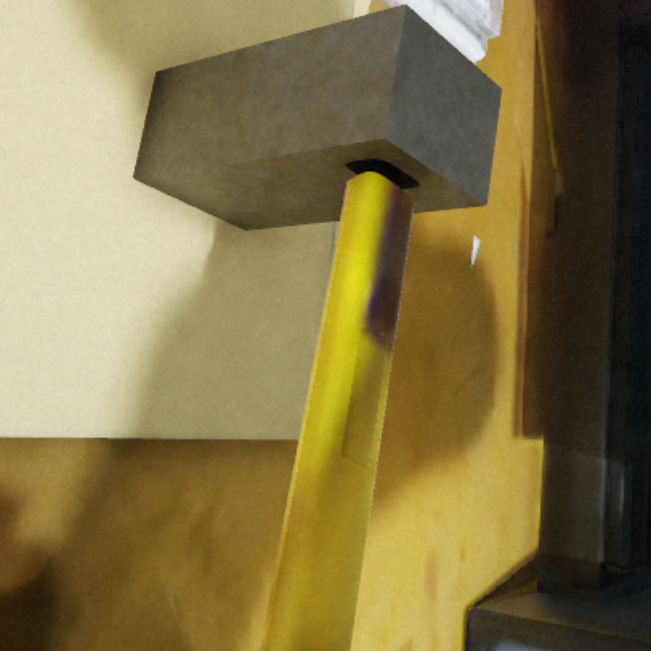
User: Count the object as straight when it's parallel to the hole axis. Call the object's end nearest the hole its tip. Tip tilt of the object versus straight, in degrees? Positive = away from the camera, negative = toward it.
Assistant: +15.1°

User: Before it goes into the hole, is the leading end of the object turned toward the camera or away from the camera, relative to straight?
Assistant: away

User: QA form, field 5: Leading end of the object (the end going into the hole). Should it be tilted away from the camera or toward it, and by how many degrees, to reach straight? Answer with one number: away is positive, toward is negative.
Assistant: -15.1°

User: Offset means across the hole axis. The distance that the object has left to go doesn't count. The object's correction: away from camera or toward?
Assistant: Away from the camera.

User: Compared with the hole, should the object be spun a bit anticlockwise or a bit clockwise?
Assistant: clockwise

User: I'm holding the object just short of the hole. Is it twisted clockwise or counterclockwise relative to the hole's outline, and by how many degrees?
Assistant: Counterclockwise, 10.9 degrees.

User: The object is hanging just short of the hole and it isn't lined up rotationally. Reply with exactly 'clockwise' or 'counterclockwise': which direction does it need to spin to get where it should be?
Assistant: clockwise
